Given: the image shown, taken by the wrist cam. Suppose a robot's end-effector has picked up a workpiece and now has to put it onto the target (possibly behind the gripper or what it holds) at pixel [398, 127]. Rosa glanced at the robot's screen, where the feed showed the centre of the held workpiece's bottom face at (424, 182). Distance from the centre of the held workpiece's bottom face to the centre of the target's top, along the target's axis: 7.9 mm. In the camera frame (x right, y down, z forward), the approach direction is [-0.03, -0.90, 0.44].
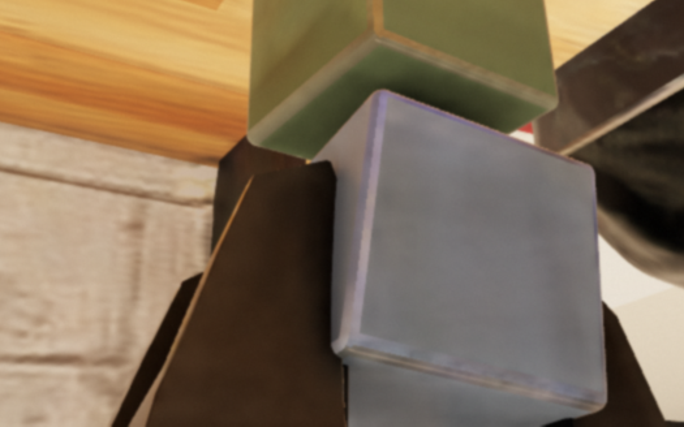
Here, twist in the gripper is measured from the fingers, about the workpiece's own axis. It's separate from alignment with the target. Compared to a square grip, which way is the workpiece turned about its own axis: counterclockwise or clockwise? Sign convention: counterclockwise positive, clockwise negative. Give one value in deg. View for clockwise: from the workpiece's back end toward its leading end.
1

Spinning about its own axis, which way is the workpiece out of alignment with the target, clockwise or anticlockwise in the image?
It's out anticlockwise.

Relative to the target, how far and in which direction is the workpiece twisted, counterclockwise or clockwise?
It's twisted 9° counterclockwise.

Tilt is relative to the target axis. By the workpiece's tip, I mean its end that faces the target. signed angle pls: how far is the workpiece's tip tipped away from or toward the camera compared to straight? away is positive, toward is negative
+7°

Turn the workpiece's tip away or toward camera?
toward

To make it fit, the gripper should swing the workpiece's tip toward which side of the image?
Left

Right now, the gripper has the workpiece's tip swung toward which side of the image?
Right

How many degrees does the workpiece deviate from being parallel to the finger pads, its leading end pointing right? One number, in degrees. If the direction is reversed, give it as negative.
-3

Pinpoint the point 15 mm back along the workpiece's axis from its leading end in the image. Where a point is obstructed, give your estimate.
(423, 294)

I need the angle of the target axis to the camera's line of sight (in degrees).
61

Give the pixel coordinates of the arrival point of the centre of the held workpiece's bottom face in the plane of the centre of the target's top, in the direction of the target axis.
(420, 125)

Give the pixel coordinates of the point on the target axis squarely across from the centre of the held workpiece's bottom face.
(401, 183)
